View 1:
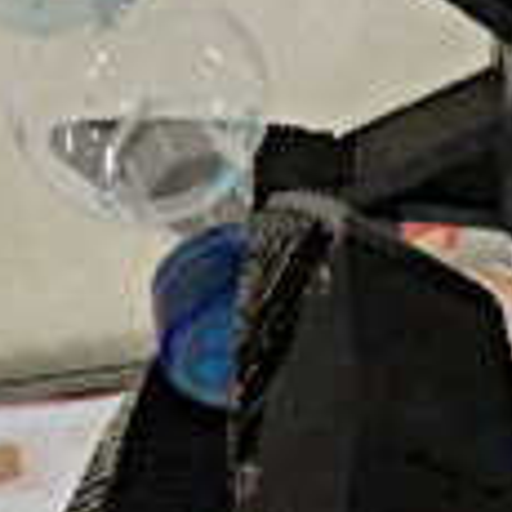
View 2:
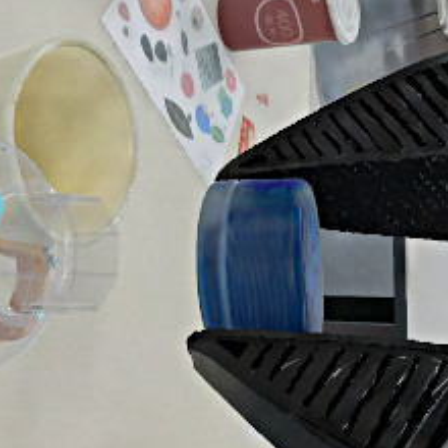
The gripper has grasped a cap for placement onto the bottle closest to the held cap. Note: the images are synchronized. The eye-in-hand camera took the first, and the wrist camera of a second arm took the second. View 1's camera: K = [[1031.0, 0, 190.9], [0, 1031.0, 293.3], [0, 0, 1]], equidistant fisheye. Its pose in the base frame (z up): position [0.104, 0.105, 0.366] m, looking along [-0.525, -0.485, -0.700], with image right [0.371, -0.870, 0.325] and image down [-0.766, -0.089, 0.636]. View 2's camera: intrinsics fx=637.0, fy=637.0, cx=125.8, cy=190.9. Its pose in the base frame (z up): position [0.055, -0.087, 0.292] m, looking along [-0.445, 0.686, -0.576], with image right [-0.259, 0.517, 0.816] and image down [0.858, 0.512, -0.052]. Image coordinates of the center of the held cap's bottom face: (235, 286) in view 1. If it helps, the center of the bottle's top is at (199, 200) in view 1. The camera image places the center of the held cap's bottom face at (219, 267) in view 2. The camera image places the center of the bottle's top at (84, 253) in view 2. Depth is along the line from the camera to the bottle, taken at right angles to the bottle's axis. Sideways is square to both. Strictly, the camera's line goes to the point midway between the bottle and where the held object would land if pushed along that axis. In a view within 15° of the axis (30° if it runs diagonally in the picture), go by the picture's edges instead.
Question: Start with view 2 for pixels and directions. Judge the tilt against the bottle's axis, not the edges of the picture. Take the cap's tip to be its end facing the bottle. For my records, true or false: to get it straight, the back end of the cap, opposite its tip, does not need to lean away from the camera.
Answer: True

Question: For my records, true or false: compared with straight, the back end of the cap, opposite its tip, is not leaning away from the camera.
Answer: False

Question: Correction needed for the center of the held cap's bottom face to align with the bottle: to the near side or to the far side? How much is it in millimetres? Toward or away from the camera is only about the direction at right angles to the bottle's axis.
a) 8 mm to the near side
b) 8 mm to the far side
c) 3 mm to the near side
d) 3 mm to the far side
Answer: c

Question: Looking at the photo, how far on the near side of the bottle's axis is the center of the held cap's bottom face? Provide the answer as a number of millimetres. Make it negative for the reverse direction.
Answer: -3

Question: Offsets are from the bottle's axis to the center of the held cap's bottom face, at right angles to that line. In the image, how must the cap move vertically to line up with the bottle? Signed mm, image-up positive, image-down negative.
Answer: +2 mm

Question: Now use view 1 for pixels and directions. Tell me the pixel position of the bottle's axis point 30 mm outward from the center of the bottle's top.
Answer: (254, 295)

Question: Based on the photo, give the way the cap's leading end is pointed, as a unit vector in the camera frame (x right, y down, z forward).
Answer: [-0.11, -0.70, 0.71]

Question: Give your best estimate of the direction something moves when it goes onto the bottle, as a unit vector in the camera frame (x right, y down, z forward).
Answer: [-0.33, -0.64, 0.70]

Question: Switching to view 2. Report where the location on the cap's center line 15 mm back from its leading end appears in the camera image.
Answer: (304, 265)

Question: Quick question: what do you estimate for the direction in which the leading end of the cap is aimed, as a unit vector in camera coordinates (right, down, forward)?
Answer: [-0.92, 0.06, 0.38]

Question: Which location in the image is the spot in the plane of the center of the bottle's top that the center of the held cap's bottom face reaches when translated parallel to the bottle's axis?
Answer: (94, 264)

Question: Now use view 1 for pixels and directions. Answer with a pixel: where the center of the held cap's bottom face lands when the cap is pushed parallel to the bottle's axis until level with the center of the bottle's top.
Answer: (183, 194)

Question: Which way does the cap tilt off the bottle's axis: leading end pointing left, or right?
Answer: Right

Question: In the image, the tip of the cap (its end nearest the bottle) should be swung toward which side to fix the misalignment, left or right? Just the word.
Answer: left
